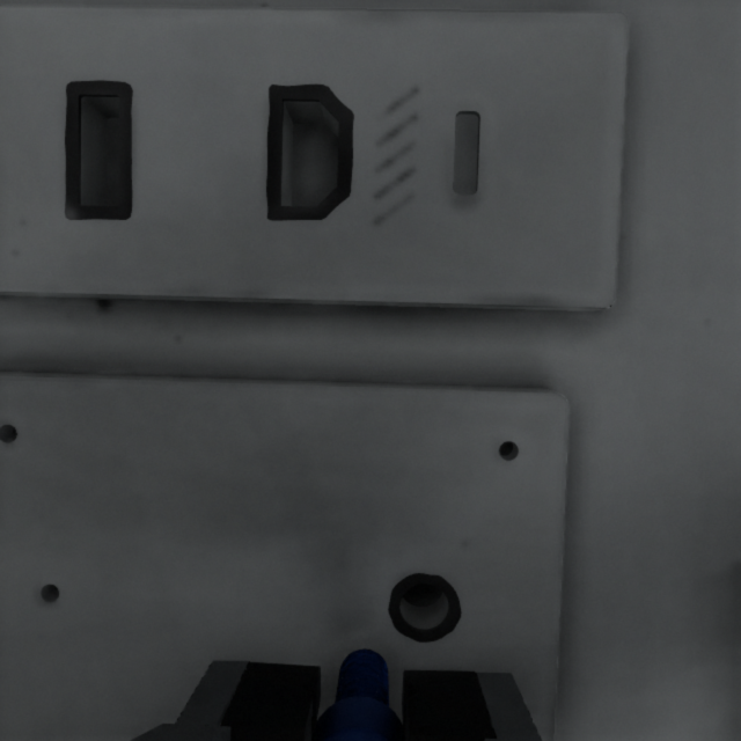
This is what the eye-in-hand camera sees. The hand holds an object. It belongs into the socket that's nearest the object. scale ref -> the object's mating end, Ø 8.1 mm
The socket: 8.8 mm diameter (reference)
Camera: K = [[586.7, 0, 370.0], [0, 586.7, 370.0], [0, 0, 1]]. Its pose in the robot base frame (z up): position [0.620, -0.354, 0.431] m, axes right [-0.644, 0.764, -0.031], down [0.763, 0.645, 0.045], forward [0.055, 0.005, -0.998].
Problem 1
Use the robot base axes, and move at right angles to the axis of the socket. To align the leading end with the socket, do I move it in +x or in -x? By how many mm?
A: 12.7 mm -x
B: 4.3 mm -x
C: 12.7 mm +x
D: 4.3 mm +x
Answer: A
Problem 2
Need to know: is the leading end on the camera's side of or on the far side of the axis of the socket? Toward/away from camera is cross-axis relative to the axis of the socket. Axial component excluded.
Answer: Far side
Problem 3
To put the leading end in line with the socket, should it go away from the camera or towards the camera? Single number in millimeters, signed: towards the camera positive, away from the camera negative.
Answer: 7.4
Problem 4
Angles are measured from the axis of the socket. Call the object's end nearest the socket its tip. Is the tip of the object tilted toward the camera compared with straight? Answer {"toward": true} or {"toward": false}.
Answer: {"toward": false}
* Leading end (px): (364, 671)
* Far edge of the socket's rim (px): (424, 632)
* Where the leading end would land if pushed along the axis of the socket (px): (365, 648)
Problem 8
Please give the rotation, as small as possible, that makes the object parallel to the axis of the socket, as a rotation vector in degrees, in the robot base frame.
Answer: [-3, 4, 0]
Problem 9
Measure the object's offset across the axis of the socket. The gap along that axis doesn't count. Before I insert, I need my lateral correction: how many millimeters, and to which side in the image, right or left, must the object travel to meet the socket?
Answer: 10.7 mm, right
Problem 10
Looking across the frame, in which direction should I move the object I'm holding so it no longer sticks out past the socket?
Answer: To the right.
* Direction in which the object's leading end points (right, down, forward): [0.02, 0.04, 1.00]
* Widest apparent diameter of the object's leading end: 50 px
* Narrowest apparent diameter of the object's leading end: 48 px
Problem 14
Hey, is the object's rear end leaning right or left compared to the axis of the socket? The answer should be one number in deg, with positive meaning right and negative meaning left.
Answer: 1
